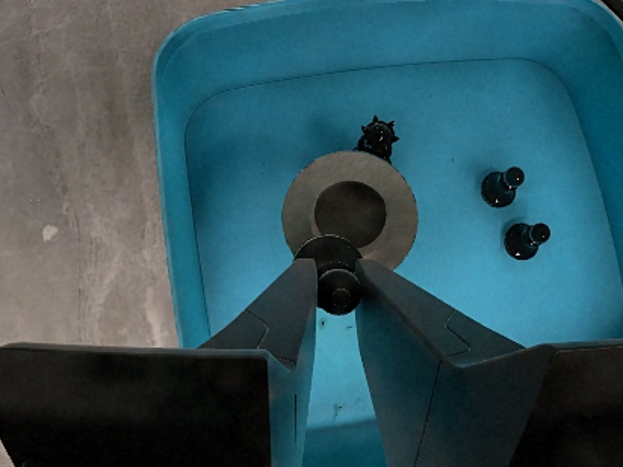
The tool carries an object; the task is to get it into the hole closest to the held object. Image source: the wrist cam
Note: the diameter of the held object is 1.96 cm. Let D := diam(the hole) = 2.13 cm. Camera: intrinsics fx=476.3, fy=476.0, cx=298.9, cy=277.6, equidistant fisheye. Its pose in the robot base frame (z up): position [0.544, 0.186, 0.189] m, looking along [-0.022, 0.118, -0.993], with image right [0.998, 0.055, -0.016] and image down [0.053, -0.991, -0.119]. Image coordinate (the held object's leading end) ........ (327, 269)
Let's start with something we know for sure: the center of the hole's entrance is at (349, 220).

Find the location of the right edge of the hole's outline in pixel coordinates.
(389, 221)
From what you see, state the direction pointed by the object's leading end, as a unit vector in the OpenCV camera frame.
[-0.03, -0.19, 0.98]
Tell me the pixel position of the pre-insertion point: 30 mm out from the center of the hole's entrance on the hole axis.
(347, 241)
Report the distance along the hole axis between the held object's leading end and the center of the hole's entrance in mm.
Unclear when looking along the axis: roughly 0 to 10 mm. A side view would help.
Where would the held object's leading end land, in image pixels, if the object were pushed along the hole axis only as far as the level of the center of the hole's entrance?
(327, 267)
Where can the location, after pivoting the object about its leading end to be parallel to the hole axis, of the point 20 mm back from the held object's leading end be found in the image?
(321, 290)
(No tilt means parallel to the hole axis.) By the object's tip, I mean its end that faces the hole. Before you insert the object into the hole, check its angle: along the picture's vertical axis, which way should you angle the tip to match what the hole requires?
Up
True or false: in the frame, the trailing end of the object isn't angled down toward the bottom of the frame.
True
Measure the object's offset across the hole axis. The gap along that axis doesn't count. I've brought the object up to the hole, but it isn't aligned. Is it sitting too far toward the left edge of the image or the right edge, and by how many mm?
The left edge, 5.8 mm
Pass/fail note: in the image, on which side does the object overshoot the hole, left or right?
Left
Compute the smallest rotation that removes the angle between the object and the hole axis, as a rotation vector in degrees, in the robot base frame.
[5, -8, -3]
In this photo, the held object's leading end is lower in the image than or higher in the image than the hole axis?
lower
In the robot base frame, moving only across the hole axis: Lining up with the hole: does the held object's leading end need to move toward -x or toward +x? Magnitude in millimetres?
5.2 mm +x
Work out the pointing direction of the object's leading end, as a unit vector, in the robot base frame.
[-0.06, 0.31, -0.95]
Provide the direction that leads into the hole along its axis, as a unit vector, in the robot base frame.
[0.08, 0.38, -0.92]
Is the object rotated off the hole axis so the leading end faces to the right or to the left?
left
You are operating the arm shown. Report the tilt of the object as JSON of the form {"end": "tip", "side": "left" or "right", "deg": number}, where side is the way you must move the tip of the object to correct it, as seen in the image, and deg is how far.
{"end": "tip", "side": "right", "deg": 8.6}
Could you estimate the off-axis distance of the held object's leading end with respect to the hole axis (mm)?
14.5
